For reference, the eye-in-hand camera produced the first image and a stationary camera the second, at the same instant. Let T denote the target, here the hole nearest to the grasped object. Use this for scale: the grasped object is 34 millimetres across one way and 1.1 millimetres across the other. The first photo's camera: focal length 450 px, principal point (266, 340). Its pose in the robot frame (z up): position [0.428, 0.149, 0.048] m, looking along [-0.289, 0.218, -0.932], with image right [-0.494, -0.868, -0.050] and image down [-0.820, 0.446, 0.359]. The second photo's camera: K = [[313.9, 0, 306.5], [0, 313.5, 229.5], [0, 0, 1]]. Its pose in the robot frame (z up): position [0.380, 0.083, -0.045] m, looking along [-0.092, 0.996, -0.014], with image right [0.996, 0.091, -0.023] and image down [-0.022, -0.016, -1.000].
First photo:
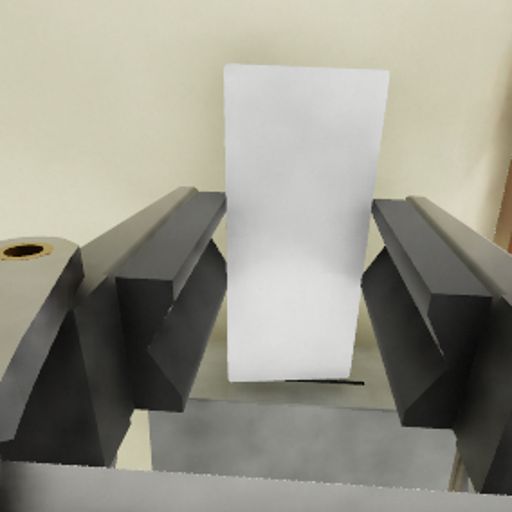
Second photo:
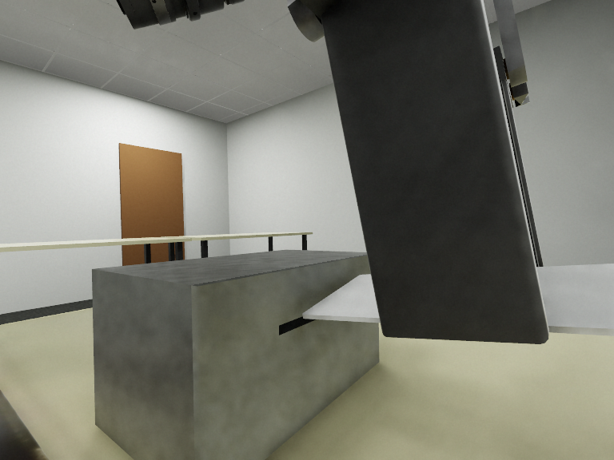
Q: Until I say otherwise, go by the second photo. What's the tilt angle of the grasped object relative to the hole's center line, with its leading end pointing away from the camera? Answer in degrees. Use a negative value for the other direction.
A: +2.0
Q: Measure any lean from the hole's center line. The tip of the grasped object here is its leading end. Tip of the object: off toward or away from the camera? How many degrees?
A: Away, 2.0°
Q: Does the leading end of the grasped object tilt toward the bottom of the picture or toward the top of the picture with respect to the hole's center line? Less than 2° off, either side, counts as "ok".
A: down
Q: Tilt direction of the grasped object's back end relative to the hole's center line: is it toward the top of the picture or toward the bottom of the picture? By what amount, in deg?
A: 6.2° up
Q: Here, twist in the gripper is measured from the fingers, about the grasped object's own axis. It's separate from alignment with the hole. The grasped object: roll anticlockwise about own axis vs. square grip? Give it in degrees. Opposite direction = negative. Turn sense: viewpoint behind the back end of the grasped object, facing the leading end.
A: +9.7
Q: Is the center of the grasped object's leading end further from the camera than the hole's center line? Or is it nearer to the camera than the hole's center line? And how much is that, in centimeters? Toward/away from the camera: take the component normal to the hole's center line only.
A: 0.2 cm further
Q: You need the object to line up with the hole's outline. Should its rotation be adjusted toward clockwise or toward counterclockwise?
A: It should be adjusted toward clockwise.
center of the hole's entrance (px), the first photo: (303, 380)
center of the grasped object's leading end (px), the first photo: (289, 378)
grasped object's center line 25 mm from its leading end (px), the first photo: (294, 295)
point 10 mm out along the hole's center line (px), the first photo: (305, 348)
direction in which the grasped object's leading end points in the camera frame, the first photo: [-0.03, 0.88, 0.46]
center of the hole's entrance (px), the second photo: (319, 314)
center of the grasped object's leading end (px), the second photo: (335, 293)
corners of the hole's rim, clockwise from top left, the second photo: (278, 325), (349, 298), (349, 305), (279, 335)
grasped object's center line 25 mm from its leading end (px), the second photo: (420, 293)
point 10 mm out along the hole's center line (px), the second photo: (349, 319)
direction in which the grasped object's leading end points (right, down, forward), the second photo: [-0.79, 0.12, 0.60]
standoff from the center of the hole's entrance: 0.3 cm
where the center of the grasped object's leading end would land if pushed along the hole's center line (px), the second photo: (327, 292)
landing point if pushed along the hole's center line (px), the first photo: (288, 387)
